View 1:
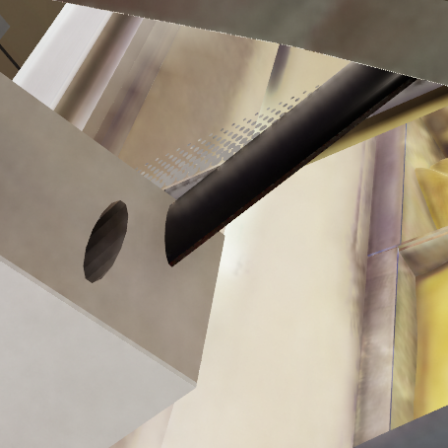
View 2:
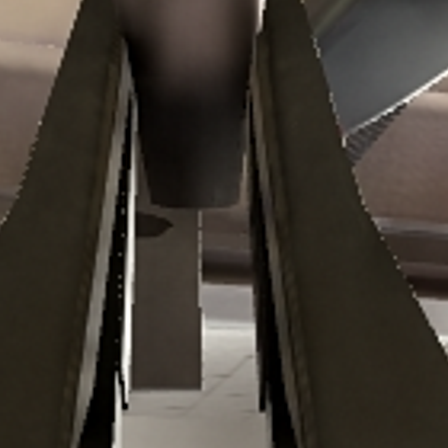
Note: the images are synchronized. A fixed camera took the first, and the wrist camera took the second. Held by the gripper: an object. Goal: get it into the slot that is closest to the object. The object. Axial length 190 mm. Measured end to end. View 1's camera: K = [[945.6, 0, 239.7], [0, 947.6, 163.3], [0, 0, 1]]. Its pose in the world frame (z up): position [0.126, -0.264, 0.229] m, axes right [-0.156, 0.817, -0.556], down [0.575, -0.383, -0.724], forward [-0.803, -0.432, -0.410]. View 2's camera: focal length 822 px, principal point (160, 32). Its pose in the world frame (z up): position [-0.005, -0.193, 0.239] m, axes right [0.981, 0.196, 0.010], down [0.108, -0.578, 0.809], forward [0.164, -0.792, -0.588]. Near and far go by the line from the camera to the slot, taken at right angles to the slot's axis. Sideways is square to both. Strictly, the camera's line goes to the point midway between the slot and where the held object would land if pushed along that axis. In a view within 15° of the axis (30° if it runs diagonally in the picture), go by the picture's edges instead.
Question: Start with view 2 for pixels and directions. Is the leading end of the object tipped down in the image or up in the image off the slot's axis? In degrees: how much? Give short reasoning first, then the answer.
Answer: Leading end at (194, 201)
50 mm back along its center line: (191, 86)
If it were straight, that would be at (283, 137)
The difference has a component of 50.0 px up in the image
At about 7.37 px/mm, that's 50.0 / 7.37 = 6.8 mm
Its tail end leans asin(6.8 / 50) = 8° that way, so its leading end points down in the image
Answer: Down, 8°
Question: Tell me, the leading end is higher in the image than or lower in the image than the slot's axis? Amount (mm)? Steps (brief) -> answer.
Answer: Leading end at (194, 201), slot at (128, 224)
Gap along the axis ≈ 16.6 mm
Pushed straight in, it lands at (175, 215)
Its miss has a component of 10.3 px up in the image
Scale that way ≈ 5.01 px/mm
Offset = 10.3 / 5.01 = 2.1 mm
Answer: Higher, 2.1 mm
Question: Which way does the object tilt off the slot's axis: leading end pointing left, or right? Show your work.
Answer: Leading end at (194, 201)
50 mm back along its center line: (191, 86)
If it were straight, that would be at (283, 137)
The difference has a component of 86.8 px left
At about 7.36 px/mm, that's 86.8 / 7.36 = 11.8 mm
Its tail end leans asin(11.8 / 50) = 14° that way, so its leading end points right
Answer: Right
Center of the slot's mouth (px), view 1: (106, 239)
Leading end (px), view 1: (172, 232)
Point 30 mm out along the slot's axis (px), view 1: (235, 125)
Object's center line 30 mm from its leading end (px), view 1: (348, 96)
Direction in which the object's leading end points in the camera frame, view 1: [-0.76, 0.59, 0.27]
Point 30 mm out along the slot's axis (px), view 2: (156, 198)
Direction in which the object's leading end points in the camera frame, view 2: [0.05, 0.49, 0.87]
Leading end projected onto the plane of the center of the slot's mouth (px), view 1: (102, 292)
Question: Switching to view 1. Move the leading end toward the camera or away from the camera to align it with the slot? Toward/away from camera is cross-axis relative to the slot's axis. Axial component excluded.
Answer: Away
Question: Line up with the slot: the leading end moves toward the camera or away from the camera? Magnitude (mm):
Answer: Away, 8.3 mm
